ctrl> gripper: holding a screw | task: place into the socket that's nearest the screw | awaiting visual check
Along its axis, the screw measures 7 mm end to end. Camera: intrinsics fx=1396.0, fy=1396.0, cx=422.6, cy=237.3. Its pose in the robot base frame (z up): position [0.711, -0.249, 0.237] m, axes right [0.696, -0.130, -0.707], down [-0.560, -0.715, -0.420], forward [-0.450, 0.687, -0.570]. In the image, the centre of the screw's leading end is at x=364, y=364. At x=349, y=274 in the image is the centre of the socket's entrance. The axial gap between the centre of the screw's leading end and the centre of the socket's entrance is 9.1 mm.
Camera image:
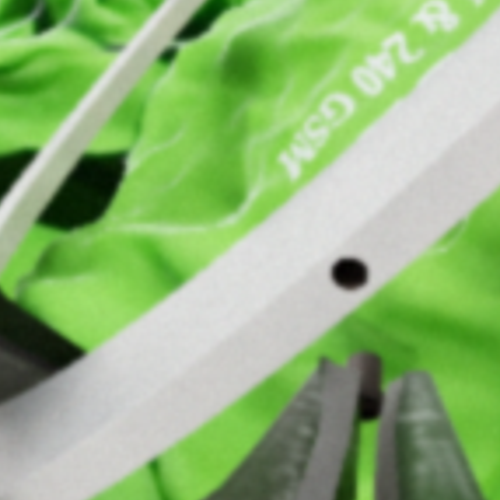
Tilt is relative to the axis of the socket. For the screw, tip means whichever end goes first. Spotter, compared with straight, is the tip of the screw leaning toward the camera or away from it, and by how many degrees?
Toward the camera, 9°
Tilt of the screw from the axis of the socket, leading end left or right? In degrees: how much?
5° left
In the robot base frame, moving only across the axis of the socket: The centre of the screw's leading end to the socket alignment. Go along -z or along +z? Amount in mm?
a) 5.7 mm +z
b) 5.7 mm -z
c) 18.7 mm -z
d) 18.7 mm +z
a
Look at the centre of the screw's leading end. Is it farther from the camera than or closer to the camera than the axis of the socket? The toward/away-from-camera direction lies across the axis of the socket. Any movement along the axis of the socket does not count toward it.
farther
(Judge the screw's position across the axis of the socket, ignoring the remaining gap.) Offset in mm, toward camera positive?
-5.9 mm
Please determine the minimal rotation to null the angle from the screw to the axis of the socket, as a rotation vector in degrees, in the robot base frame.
[-9, 1, 5]
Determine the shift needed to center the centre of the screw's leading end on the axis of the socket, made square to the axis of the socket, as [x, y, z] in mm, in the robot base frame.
[2.9, 2.2, 5.7]
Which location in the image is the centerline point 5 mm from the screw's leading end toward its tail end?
x=363, y=396
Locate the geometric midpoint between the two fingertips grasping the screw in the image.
x=369, y=359
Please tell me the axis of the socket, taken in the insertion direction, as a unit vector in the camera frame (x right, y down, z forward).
[0.04, -0.49, 0.87]
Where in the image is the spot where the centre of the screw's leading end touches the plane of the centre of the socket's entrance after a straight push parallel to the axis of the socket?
x=370, y=320
